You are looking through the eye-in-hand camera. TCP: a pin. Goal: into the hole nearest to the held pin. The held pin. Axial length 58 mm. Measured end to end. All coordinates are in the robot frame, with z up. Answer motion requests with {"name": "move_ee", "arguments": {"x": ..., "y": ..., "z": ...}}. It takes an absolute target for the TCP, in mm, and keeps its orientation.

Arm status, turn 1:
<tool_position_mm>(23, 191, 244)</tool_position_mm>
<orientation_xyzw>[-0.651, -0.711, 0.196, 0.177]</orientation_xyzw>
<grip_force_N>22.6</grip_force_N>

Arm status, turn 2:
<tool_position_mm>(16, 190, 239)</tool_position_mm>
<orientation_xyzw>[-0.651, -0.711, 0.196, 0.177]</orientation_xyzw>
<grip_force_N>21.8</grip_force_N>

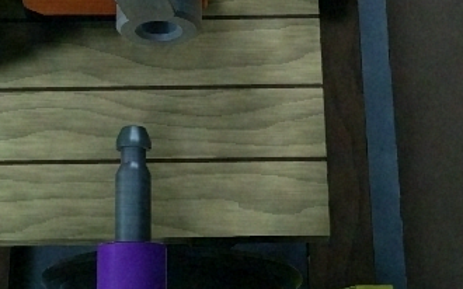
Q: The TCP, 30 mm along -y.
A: {"name": "move_ee", "arguments": {"x": 16, "y": 160, "z": 239}}
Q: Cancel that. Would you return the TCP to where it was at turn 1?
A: {"name": "move_ee", "arguments": {"x": 23, "y": 191, "z": 244}}
